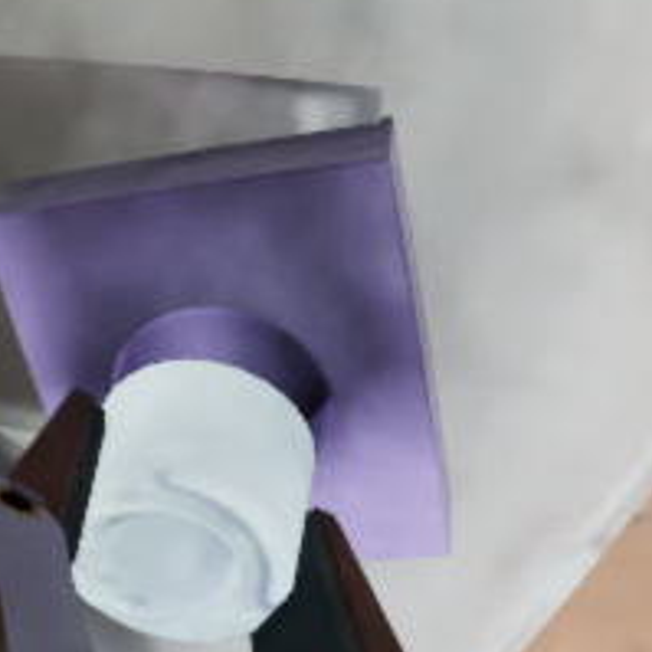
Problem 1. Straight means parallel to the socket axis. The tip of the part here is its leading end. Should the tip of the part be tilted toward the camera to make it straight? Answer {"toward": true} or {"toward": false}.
{"toward": false}

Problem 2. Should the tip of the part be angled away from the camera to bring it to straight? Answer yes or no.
yes

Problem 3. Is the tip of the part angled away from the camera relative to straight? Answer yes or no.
no
